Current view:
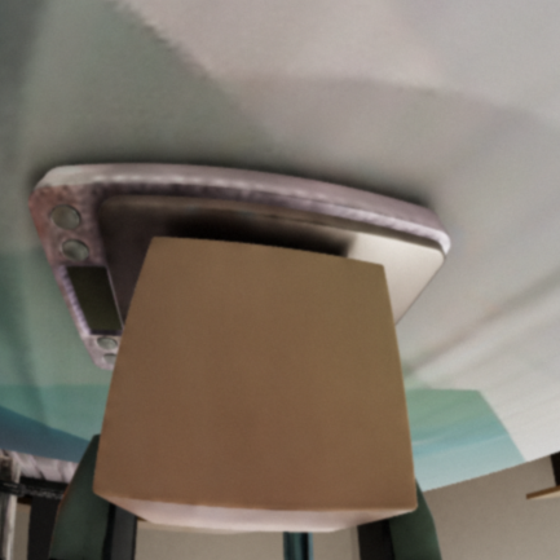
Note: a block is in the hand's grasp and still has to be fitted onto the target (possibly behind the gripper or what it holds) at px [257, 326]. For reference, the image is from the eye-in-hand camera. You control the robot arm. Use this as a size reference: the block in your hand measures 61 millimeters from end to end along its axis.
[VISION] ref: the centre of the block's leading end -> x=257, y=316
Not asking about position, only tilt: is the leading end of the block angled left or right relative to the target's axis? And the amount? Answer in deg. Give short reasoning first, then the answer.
Leading end at x=257, y=316
50 mm back along its center line: x=250, y=480
If it were straight, that would be at x=255, y=480
The difference has a component of 5.2 px left
At about 3.97 px/mm, that's 5.2 / 3.97 = 1.3 mm
Its tail end leans asin(1.3 / 50) = 1° that way, so its leading end points right
=> 1° right

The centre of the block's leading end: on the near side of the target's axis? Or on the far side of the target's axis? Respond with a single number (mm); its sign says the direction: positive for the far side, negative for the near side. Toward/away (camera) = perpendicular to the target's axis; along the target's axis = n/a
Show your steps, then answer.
Leading end at x=257, y=316, target at x=257, y=326
Gap along the axis ≈ 8.2 mm
Pushed straight on, it lands at x=258, y=295
Its miss has a component of 30.3 px to the near side
Scale that way ≈ 1.77 px/mm
Offset = 30.3 / 1.77 = 17.1 mm
=> -17.1

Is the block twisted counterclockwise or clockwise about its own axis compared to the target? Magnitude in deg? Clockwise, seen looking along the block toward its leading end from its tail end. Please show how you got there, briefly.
Across its leading end, its midline runs from x=162, y=308 to x=349, y=326
Matched to the target, that would run from x=162, y=307 to x=348, y=328
So it's rolled about 2° counterclockwise
=> 2° counterclockwise

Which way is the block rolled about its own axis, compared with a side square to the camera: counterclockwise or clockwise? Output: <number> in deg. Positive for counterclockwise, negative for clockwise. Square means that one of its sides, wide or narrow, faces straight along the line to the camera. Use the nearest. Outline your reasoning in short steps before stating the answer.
Across its leading end, its midline runs from x=162, y=308 to x=349, y=326
Square to the camera, that would run from x=163, y=312 to x=351, y=322
So it's rolled about 4° clockwise
=> -4
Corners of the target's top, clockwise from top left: x=90, y=203, x=454, y=253, x=343, y=393, x=138, y=379
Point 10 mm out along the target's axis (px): x=256, y=349
